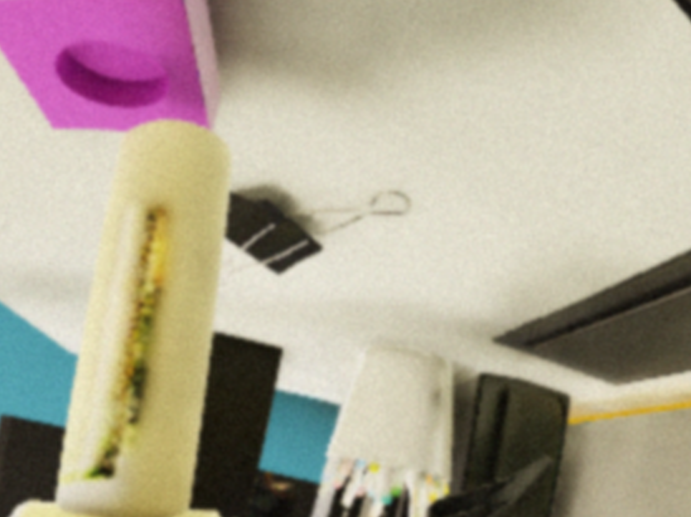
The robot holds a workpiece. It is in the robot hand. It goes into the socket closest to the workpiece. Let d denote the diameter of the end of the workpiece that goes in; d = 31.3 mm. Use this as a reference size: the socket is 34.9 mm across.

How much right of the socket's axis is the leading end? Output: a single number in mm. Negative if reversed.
22.6
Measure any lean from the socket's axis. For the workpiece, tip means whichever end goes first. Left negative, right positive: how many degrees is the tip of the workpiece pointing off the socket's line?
-6°
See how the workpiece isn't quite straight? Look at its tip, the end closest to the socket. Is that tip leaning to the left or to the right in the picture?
Left
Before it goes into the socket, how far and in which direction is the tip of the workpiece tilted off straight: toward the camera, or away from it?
6° away from the camera
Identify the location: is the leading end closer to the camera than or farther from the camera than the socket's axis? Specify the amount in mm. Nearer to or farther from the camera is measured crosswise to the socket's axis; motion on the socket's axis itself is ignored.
closer, 7.6 mm
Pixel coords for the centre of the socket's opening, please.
(111, 76)
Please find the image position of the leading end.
(174, 147)
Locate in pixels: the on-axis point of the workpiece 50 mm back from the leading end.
(157, 314)
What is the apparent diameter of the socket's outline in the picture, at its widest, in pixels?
117 px
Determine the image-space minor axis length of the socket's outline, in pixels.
63 px
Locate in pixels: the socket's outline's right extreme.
(168, 89)
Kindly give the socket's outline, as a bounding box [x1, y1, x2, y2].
[54, 40, 169, 107]
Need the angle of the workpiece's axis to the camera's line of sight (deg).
55°
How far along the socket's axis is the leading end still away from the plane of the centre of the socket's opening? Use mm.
24.1 mm
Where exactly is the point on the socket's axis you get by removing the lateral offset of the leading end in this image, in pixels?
(91, 140)
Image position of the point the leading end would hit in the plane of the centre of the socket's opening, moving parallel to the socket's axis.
(190, 81)
